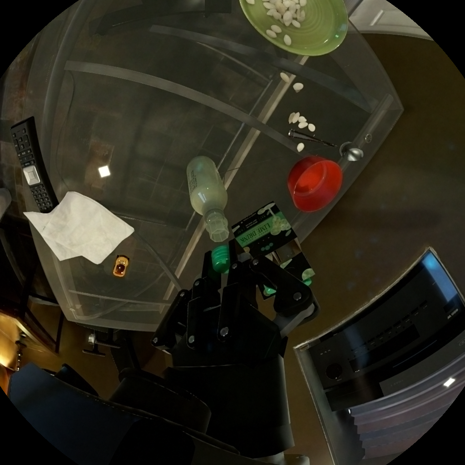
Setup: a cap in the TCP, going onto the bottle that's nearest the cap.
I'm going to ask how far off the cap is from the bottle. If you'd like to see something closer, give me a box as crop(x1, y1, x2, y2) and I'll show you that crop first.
crop(170, 210, 270, 310)
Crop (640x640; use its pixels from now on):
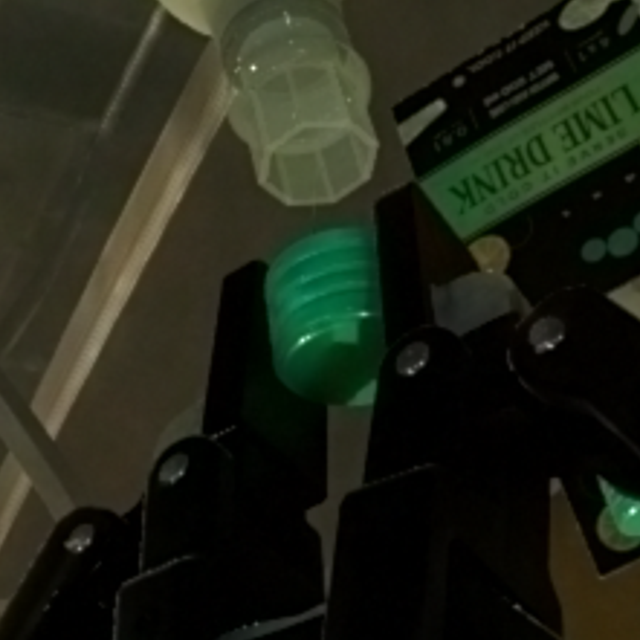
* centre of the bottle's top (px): (318, 164)
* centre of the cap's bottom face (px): (344, 275)
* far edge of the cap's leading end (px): (357, 320)
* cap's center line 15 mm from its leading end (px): (356, 352)
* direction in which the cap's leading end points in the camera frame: [-0.15, -0.71, 0.68]
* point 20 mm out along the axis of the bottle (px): (345, 257)

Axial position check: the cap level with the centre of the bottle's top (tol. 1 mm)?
no
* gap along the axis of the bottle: 14.8 mm
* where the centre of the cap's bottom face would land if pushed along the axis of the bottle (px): (325, 208)

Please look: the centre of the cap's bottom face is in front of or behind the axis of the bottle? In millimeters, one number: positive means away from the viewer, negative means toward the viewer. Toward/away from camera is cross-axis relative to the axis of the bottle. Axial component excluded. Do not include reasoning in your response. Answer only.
11.0

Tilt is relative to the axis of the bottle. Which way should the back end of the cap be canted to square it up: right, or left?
It should be canted right.
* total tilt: 6 deg
